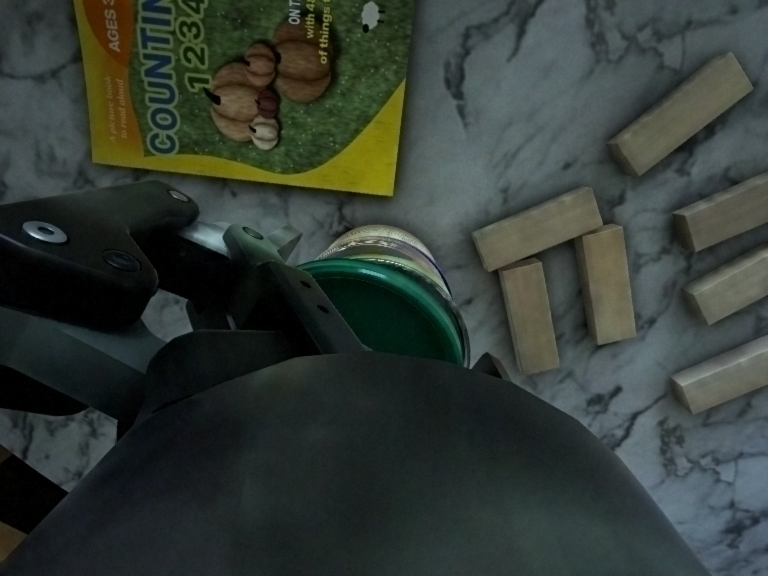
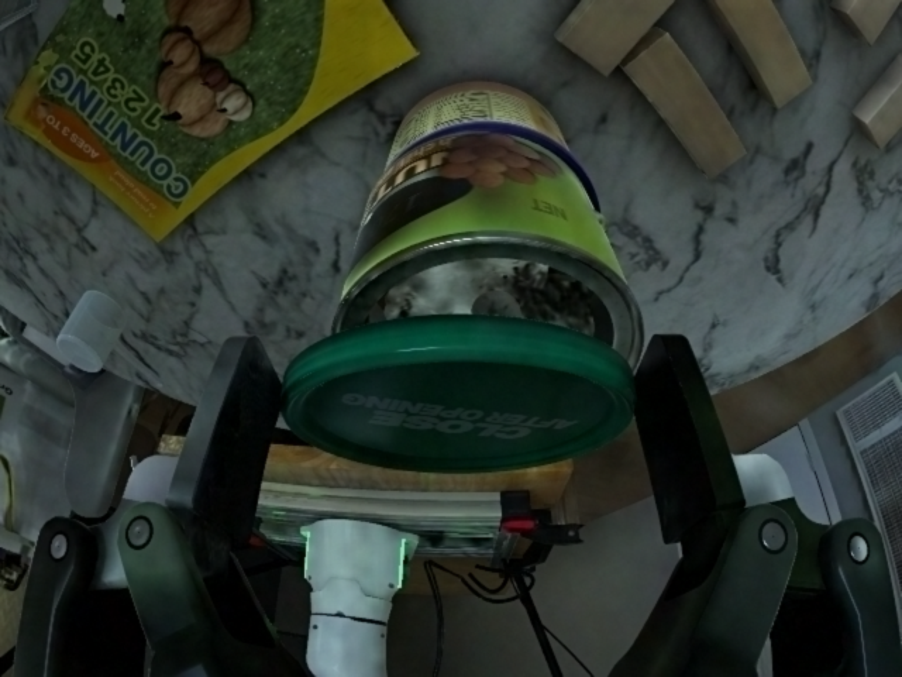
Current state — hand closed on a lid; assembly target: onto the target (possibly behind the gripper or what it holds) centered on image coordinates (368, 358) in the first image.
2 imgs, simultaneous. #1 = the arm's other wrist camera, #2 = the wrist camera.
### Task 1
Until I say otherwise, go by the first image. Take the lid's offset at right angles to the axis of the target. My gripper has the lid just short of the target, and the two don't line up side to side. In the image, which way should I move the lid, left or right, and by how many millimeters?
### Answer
Right, 7 mm
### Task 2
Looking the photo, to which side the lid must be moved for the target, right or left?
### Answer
Right
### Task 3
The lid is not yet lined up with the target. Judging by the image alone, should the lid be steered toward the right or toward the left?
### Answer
Toward the right
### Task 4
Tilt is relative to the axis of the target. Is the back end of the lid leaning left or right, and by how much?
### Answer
Left, 4°
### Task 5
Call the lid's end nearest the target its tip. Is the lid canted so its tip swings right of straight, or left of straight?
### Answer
Right
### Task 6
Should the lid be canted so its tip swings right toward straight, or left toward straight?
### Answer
Left
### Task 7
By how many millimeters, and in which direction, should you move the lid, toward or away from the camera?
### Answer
3 mm away from the camera
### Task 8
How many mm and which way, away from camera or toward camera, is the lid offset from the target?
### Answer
3 mm toward the camera.
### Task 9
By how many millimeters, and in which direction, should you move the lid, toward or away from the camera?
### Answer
3 mm away from the camera
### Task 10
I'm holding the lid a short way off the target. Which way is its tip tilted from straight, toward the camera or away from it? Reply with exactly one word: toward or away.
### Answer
toward
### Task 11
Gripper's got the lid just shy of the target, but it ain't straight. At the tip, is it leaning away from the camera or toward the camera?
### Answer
Toward
